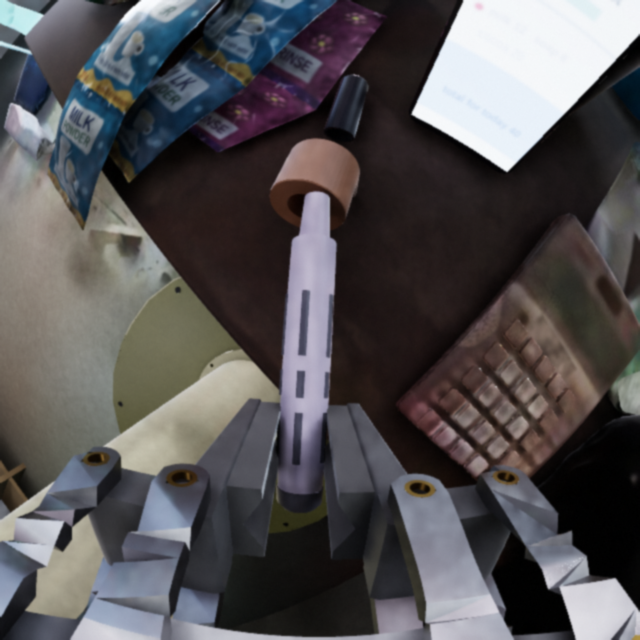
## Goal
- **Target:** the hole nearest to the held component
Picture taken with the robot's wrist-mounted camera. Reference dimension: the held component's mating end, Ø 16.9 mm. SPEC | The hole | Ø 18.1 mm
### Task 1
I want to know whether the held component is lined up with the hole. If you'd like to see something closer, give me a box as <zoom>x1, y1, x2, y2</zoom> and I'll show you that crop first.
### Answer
<zoom>170, 90, 440, 360</zoom>
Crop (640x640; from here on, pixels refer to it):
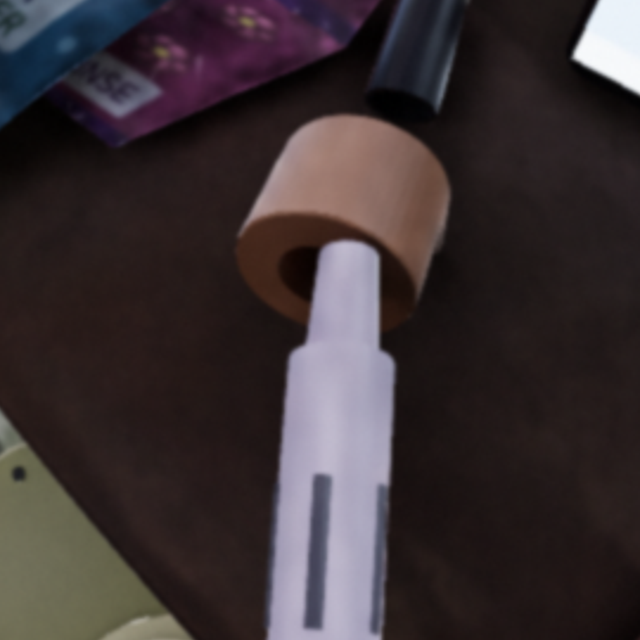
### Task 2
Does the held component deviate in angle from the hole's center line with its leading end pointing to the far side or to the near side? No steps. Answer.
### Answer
Near side
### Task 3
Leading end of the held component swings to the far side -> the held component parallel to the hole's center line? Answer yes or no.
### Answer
Yes
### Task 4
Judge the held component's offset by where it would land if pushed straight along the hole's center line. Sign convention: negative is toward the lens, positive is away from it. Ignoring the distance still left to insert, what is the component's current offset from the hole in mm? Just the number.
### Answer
-12
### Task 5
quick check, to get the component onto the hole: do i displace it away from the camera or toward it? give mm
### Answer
away from the camera, 12 mm
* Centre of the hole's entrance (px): (323, 279)
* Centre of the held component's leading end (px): (349, 255)
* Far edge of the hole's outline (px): (314, 304)
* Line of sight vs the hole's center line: 54°
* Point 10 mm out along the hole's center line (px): (307, 321)
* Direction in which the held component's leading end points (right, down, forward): [0.06, -0.99, 0.15]
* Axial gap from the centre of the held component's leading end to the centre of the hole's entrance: 2 mm
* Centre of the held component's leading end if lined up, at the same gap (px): (320, 286)
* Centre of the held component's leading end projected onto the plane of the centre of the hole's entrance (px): (352, 248)
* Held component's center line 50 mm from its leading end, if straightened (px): (249, 519)
